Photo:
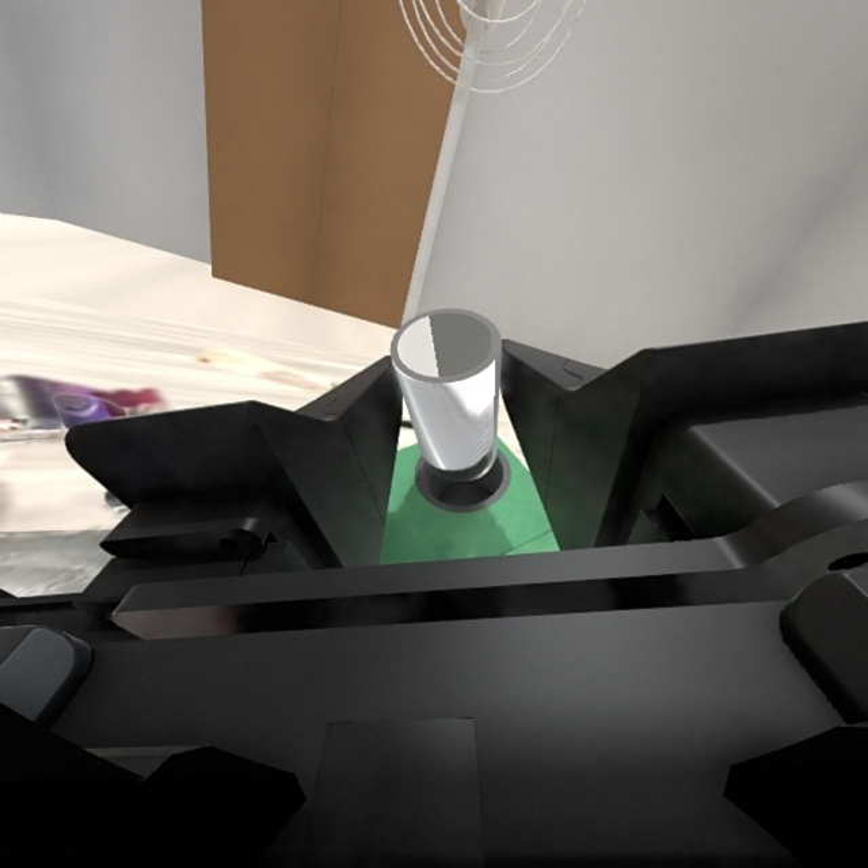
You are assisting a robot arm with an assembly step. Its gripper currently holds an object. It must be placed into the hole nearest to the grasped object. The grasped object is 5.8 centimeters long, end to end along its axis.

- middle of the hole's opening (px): (461, 470)
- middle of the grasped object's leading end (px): (458, 448)
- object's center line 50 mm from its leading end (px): (446, 362)
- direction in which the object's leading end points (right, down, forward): [0.14, 0.59, 0.80]
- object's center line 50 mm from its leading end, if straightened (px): (444, 345)
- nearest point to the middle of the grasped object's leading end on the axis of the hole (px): (458, 453)
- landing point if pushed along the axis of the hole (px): (460, 465)
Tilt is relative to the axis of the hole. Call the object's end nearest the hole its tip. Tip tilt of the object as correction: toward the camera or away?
As correction, the tip should be tilted 11° toward the camera.
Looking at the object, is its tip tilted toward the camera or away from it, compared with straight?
away
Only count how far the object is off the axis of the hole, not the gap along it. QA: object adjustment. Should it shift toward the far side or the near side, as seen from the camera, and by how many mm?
Near side, 3.0 mm
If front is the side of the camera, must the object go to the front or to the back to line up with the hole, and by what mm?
To the front, 3.0 mm.
